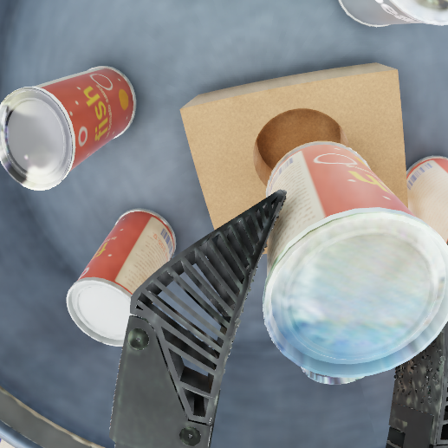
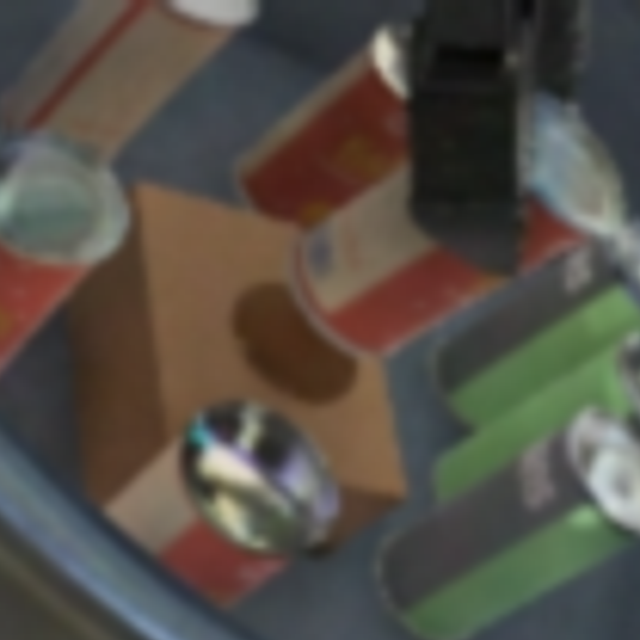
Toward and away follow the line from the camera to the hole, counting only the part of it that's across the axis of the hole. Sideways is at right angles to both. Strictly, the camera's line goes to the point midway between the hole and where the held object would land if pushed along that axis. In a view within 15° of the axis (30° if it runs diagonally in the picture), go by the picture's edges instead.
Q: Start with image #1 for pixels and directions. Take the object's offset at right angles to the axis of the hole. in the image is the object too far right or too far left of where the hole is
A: too far right
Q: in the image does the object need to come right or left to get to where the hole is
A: left
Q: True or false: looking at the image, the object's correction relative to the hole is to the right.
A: False
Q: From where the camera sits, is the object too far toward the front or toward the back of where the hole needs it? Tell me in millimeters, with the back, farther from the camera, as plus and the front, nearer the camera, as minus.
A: +8.6 mm
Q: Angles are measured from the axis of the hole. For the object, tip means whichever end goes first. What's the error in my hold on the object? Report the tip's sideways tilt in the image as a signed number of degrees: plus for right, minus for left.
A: -2°
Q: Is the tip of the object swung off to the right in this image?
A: No.
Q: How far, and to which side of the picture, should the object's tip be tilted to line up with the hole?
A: 2° to the right
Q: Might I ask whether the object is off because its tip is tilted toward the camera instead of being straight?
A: No
